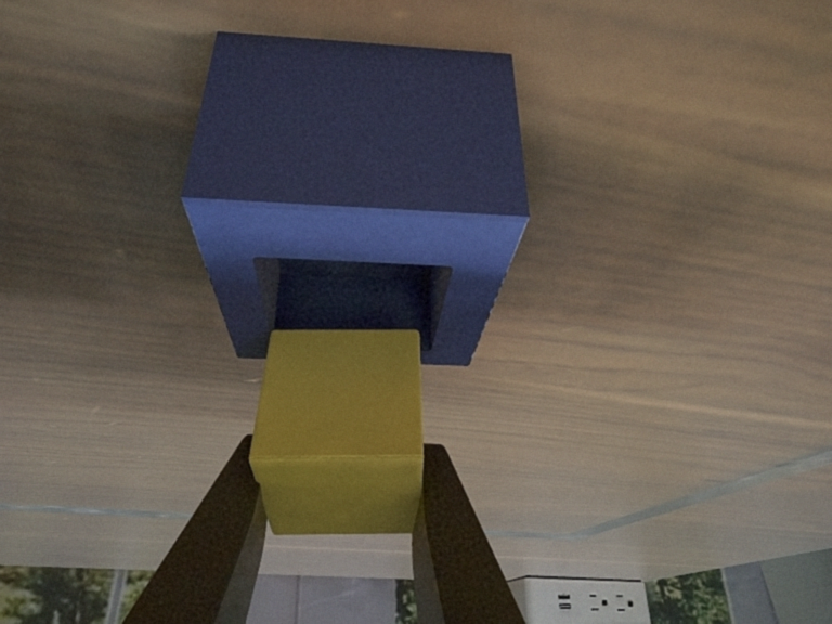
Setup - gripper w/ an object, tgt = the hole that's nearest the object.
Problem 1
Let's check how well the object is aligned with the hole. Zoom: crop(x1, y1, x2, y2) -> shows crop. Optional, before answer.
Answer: crop(210, 140, 600, 530)
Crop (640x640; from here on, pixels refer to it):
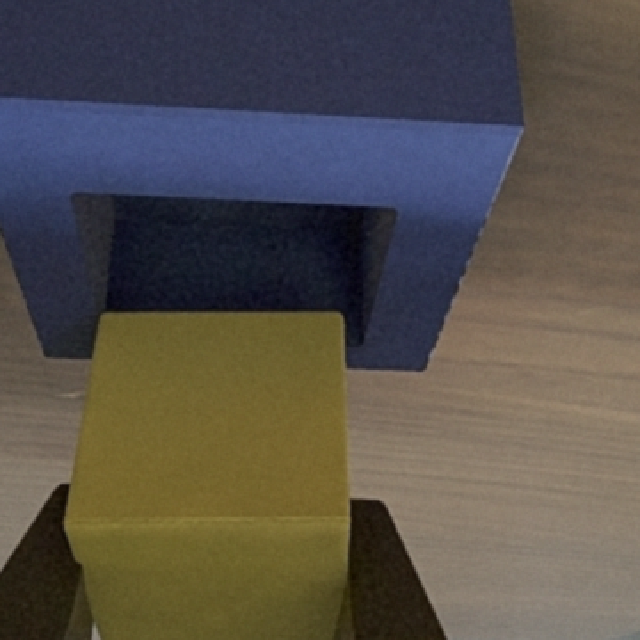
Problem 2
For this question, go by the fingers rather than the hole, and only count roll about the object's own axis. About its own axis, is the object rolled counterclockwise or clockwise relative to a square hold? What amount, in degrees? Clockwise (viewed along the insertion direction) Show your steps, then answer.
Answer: Across its leading end, its midline runs from (115, 384) to (340, 383)
Square in the fingers, that would run from (114, 378) to (339, 389)
So it's rolled about 5° counterclockwise
So: 5 degrees counterclockwise
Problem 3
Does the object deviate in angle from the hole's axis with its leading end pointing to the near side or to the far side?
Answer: Far side
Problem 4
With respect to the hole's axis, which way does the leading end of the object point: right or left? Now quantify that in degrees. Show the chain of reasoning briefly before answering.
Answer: Leading end at (228, 384)
20 mm back along its center line: (218, 548)
If it were straight, that would be at (219, 567)
The difference has a component of 1.7 px left
At about 10.22 px/mm, that's 1.7 / 10.22 = 0.2 mm
Its tail end leans asin(0.2 / 20) = 1° that way, so its leading end points right
So: 1 degree right
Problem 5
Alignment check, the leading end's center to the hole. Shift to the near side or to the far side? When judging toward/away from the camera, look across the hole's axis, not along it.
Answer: Near side
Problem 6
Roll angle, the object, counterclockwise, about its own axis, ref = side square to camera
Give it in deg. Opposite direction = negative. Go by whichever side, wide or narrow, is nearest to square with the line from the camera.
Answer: 5
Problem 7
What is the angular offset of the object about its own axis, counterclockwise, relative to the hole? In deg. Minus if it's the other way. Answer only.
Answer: 4
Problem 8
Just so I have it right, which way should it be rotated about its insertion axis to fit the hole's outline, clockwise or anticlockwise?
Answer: Clockwise
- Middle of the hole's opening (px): (234, 279)
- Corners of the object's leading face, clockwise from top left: (99, 309), (343, 308), (338, 447), (128, 448)
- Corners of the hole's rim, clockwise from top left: (68, 191), (399, 207), (362, 347), (102, 337)
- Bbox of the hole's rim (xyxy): [68, 191, 399, 347]
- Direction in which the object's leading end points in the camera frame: [-0.02, -0.73, 0.69]
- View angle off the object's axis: 52 degrees
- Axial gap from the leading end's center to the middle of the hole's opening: 3.4 mm
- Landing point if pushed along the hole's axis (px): (229, 355)
